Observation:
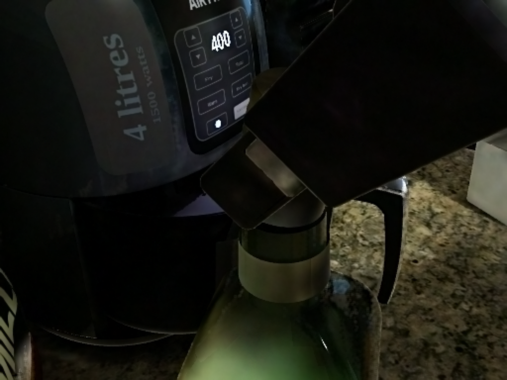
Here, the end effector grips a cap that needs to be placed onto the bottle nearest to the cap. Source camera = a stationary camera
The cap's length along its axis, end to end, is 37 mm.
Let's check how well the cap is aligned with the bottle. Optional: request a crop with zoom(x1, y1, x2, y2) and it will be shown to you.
zoom(220, 110, 400, 290)
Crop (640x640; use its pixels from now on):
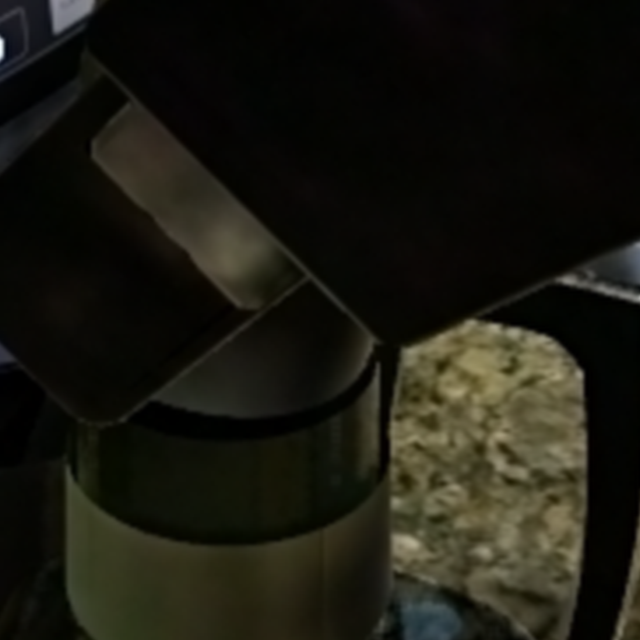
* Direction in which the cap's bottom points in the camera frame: [-0.19, 0.78, 0.60]
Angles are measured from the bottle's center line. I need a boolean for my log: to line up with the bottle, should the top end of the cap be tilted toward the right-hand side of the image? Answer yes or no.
no
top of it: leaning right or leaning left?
right
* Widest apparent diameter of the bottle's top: 300 px
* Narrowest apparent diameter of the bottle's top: 167 px
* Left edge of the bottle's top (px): (74, 352)
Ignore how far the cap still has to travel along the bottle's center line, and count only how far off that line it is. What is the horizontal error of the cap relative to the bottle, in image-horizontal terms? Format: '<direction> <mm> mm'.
left 2 mm
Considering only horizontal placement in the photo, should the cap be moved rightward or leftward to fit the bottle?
It should be moved rightward.
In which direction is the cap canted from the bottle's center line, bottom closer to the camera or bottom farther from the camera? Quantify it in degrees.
Farther, 5°
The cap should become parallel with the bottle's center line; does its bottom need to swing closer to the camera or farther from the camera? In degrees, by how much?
Closer, 5°
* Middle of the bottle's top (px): (226, 351)
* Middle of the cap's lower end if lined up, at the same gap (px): (226, 301)
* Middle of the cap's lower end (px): (205, 301)
